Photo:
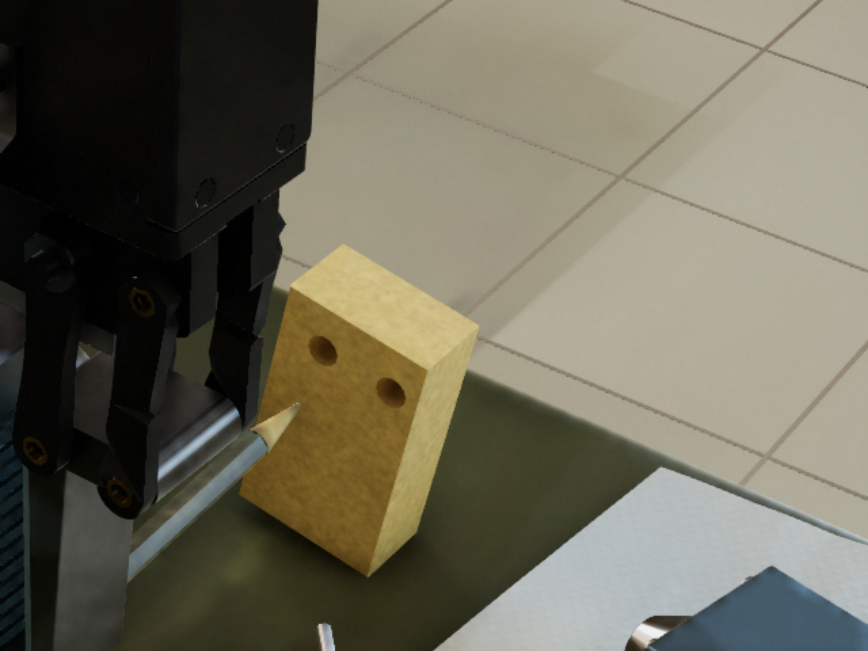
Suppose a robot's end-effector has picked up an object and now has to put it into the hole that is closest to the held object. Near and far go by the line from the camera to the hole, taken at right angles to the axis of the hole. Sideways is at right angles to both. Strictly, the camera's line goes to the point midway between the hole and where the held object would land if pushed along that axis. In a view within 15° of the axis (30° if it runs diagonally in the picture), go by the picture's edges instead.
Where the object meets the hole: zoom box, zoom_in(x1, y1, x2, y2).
zoom_in(200, 260, 410, 470)
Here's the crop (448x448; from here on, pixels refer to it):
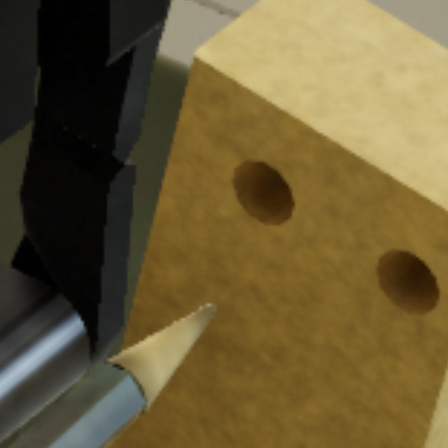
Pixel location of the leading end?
(213, 306)
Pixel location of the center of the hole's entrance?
(263, 193)
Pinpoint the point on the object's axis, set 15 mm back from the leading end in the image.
(129, 384)
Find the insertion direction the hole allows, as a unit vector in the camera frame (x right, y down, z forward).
[0.54, -0.45, 0.71]
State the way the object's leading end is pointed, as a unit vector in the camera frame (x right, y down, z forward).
[0.56, -0.52, 0.64]
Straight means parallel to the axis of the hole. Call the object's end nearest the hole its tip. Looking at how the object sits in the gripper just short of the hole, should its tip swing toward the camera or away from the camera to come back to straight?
Its tip should swing 5° away from the camera.
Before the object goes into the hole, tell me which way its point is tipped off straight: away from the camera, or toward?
Toward
